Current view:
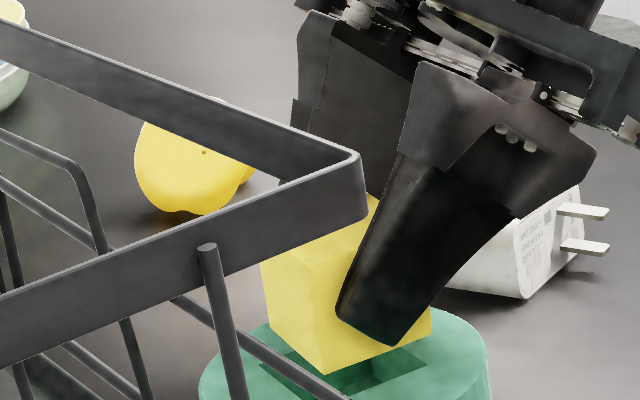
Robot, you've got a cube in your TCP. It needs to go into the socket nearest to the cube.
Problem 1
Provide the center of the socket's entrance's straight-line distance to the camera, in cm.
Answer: 47.6 cm
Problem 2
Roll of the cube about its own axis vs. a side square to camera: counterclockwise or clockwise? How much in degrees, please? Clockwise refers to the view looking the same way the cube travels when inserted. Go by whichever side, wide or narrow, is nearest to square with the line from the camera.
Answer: Counterclockwise, 24°
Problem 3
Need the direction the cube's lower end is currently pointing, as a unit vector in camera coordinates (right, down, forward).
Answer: [0.13, 0.90, 0.42]
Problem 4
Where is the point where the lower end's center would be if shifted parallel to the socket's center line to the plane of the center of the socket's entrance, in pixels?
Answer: [354, 355]
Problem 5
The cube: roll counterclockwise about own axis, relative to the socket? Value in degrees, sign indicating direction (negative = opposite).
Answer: -1
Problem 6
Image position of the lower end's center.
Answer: [350, 331]
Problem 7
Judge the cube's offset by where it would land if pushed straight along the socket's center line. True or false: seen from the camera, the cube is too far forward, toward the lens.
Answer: False
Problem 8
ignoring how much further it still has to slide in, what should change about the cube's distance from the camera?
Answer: make it closer
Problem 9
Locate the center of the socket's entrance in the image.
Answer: [341, 364]
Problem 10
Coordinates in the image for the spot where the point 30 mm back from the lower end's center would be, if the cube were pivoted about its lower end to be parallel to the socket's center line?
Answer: [335, 234]
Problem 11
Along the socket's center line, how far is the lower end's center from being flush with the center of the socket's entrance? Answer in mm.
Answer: 7.5 mm
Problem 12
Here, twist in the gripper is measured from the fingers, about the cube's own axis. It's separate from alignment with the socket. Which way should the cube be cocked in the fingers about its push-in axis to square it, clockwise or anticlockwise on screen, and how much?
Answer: anticlockwise, 4°
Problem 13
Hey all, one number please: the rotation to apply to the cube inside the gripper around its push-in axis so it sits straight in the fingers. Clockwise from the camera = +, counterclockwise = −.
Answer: -4°
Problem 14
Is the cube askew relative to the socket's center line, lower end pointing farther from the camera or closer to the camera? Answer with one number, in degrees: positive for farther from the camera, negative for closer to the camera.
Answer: 3
